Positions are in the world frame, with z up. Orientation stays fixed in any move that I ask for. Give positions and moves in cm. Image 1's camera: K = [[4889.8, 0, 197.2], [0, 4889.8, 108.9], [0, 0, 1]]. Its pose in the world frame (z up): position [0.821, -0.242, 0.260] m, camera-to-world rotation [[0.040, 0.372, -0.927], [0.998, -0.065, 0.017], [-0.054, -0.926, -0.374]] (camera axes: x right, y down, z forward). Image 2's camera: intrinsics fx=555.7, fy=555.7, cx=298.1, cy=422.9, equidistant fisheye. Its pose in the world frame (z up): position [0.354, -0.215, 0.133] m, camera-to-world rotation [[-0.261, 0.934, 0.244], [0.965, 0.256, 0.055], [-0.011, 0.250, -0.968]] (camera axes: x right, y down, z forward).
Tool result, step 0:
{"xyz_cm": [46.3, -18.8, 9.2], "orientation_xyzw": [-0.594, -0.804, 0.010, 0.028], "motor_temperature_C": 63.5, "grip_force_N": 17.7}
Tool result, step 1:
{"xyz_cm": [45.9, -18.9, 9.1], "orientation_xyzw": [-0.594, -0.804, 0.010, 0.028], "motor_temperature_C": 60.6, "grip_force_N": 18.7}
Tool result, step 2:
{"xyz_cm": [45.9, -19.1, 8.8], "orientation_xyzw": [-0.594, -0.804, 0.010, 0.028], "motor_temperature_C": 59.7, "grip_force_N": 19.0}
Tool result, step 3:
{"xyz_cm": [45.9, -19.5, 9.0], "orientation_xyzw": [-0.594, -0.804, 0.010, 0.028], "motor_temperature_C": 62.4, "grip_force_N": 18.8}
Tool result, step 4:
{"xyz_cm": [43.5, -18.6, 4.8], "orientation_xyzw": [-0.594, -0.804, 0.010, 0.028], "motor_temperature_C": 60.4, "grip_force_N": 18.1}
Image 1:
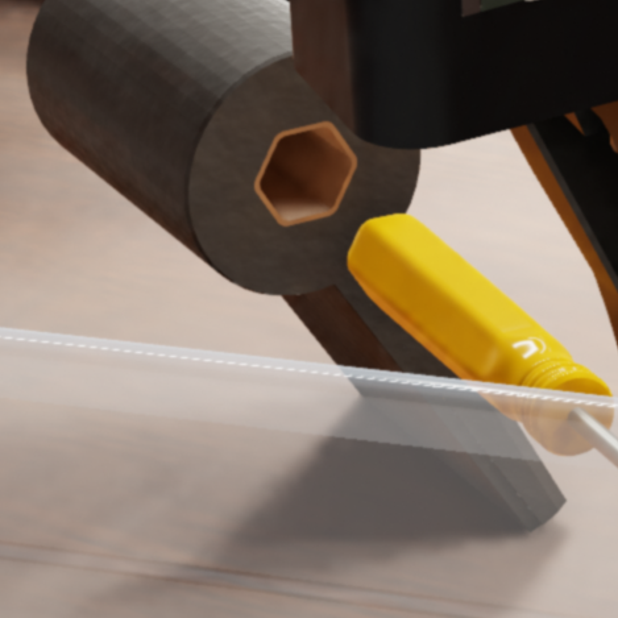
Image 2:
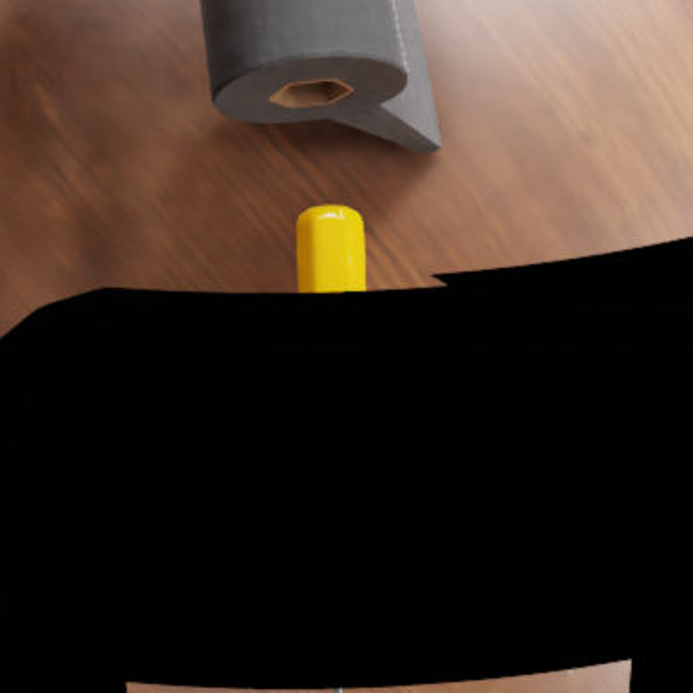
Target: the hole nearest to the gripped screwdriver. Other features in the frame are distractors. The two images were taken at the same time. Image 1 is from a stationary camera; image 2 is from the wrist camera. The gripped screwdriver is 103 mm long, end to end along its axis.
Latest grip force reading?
18.1 N
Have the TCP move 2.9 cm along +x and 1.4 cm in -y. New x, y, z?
[46.4, -20.0, 4.8]
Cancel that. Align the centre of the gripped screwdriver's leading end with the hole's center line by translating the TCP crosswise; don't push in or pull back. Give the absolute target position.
[43.5, -18.6, 5.1]
